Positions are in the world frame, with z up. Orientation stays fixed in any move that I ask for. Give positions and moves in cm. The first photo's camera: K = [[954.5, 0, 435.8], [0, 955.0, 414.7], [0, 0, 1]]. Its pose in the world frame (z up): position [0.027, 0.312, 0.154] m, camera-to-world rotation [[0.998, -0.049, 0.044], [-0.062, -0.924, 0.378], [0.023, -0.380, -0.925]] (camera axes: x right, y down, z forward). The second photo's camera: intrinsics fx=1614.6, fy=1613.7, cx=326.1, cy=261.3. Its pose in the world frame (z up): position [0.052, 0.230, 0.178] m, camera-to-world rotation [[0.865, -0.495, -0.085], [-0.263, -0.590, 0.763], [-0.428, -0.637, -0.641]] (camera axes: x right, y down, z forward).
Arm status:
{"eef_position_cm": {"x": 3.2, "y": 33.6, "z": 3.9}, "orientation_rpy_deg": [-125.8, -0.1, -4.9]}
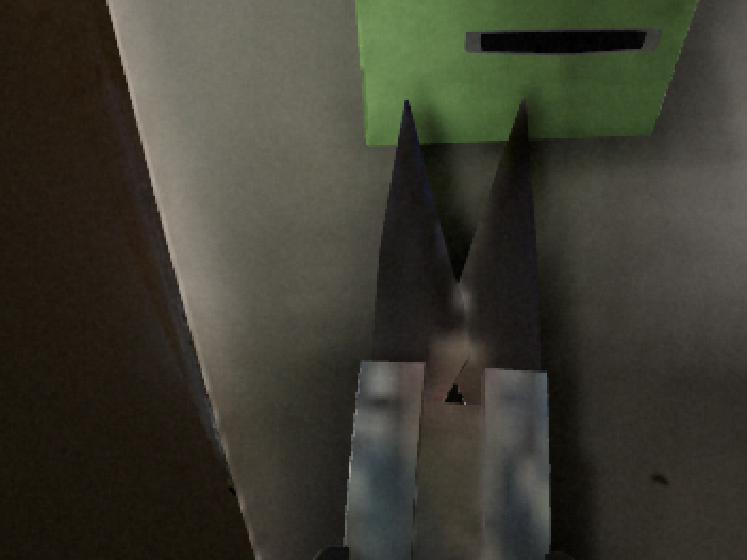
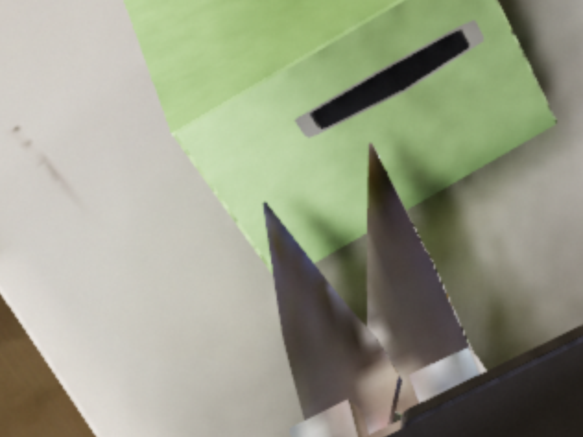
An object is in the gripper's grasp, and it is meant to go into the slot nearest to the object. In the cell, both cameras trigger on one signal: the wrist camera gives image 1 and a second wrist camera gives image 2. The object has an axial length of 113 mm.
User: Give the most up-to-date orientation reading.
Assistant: [-125.8, -0.1, -4.9]
